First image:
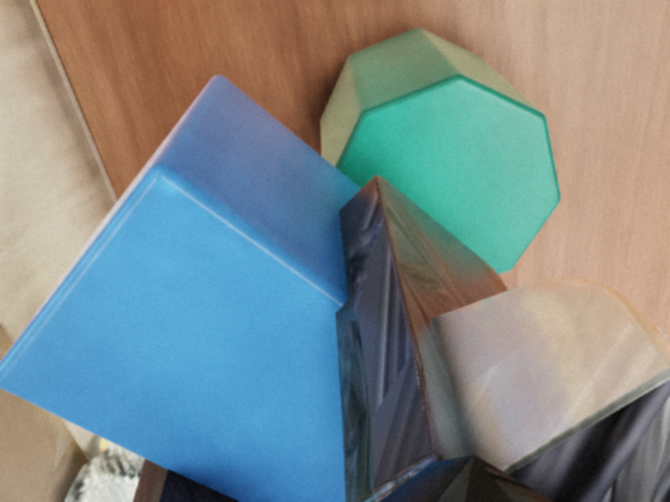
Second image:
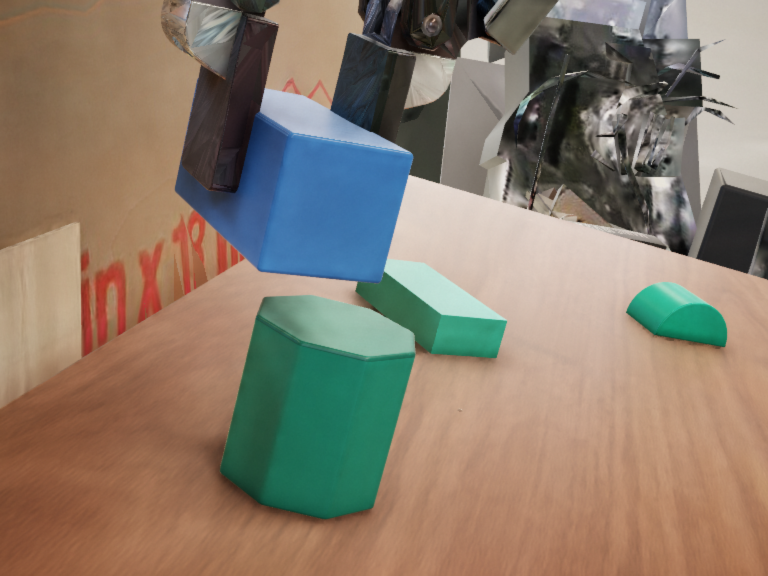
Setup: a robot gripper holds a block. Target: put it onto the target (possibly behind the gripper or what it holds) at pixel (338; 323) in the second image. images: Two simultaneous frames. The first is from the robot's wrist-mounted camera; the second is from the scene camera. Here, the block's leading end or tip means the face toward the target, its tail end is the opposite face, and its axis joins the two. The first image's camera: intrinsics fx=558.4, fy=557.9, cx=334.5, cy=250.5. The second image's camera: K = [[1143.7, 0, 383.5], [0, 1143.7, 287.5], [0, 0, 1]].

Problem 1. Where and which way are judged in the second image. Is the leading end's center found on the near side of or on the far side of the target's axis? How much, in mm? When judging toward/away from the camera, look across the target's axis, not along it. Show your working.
The second image: leading end at (270, 235), target at (338, 323)
The first image: leading end at (328, 283), target at (444, 201)
Let g be the gap along the axis, d the offset away from the second image's camera, and s the offset to the right in the second image
s ≈ -20.0 mm
In the second image it looks 15.7 mm out along the axis: 0.95 g + 0.3 d + 0.01 s = 15.7
In the first image it looks 4.2 mm out along the axis: 0.49 g - 0.87 d + 0.08 s = 4.2
Solving: g = 16.0 mm, d = 2.3 mm
Answer: far side, 2.3 mm

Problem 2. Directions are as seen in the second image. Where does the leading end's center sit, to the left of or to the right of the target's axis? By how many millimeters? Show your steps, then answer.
Leading end at (270, 235), target at (338, 323)
Gap along the axis ≈ 16.0 mm
Pushed straight on, it lands at (254, 300)
Its miss has a component of 86.5 px left
Scale that way ≈ 4.32 px/mm
Offset = 86.5 / 4.32 = 20.0 mm
Answer: left, 20.0 mm

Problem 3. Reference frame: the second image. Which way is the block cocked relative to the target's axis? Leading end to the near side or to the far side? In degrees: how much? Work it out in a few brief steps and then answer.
If it were straight, the block would be seen about 76° from end-on
It's seen about 76° from end-on
Its tail end leans 76 - 76 = 0°
Answer: 0 degrees
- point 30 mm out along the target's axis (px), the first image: (493, 312)
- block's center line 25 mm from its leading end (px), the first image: (331, 416)
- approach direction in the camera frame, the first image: [-0.03, -0.52, 0.85]
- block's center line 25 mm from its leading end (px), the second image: (294, 129)
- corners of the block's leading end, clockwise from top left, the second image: (172, 191), (280, 206), (382, 285), (257, 273)
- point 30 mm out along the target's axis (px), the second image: (370, 200)
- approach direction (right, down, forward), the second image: [-0.25, 0.93, 0.26]
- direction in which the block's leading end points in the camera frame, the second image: [-0.24, 0.94, 0.26]
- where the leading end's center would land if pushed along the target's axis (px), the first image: (326, 229)
